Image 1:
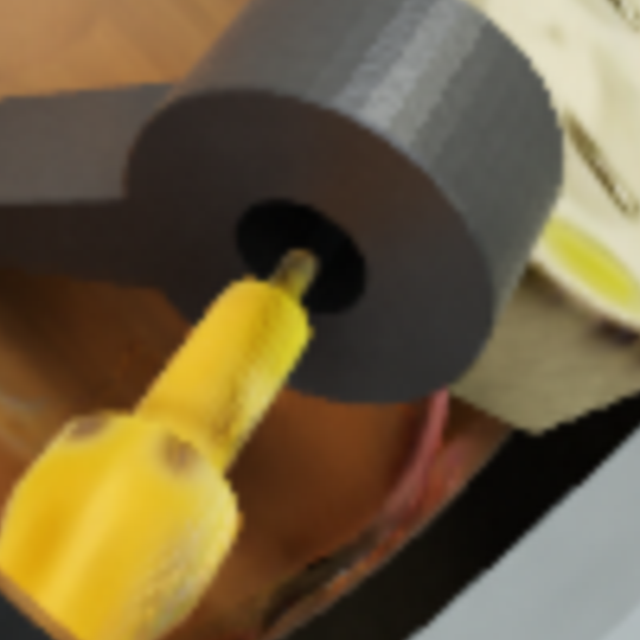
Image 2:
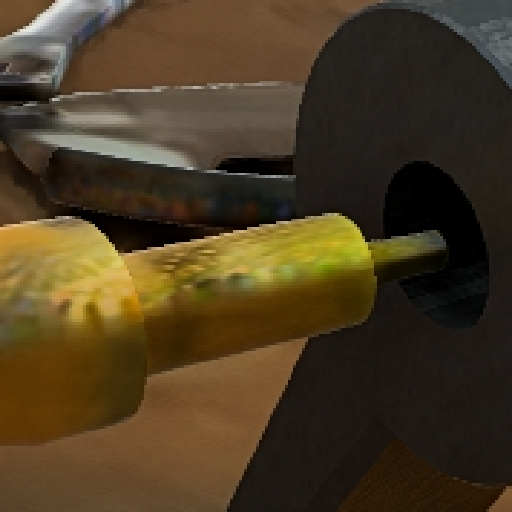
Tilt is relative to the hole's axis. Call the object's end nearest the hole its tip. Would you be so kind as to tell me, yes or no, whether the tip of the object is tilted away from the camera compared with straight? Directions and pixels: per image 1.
Yes
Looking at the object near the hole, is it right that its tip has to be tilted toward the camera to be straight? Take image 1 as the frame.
Yes
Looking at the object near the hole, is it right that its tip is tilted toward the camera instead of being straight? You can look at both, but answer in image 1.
No
